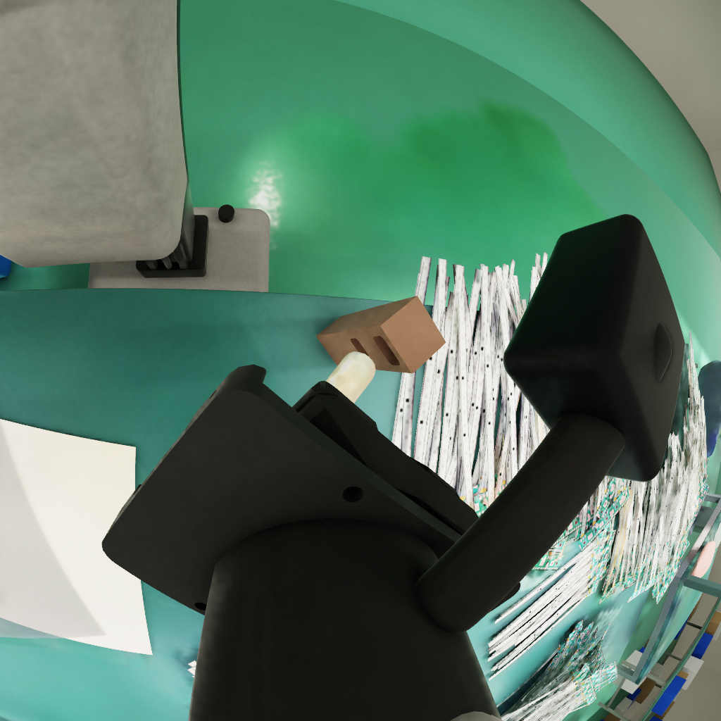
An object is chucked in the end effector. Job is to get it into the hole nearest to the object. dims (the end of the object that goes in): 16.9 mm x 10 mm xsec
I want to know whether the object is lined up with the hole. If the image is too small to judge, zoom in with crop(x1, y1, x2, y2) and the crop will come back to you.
crop(290, 290, 410, 410)
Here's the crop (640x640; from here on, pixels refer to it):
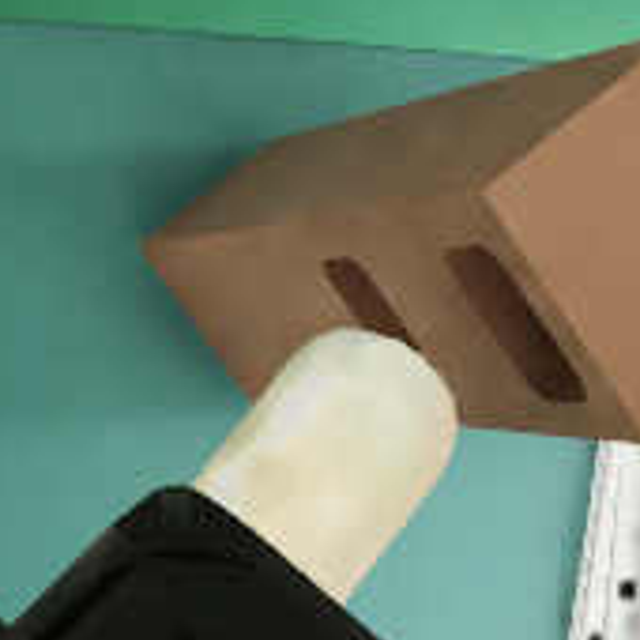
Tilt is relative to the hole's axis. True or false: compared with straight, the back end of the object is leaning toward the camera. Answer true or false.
false
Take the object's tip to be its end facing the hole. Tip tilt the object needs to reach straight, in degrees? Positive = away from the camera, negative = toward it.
+3°
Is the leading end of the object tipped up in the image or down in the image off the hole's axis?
Up
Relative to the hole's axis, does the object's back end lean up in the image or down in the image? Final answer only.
Down
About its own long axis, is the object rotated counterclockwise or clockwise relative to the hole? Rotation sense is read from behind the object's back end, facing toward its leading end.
Clockwise
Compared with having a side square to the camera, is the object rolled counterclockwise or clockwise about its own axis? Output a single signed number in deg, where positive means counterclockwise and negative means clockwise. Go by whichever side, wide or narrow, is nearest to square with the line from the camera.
-35
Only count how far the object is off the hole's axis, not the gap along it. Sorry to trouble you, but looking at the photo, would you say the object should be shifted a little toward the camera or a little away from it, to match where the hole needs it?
away
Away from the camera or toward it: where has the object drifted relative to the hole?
Toward it
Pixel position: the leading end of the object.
(412, 359)
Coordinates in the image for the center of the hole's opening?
(514, 325)
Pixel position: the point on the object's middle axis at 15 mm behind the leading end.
(313, 485)
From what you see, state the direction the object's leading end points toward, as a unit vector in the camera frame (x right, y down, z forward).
[0.60, -0.76, 0.24]
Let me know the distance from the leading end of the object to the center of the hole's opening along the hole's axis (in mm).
11 mm
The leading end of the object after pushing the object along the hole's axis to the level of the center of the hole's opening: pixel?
(499, 285)
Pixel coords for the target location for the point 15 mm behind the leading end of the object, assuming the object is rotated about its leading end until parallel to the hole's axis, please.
(292, 461)
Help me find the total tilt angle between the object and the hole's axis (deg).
12 degrees
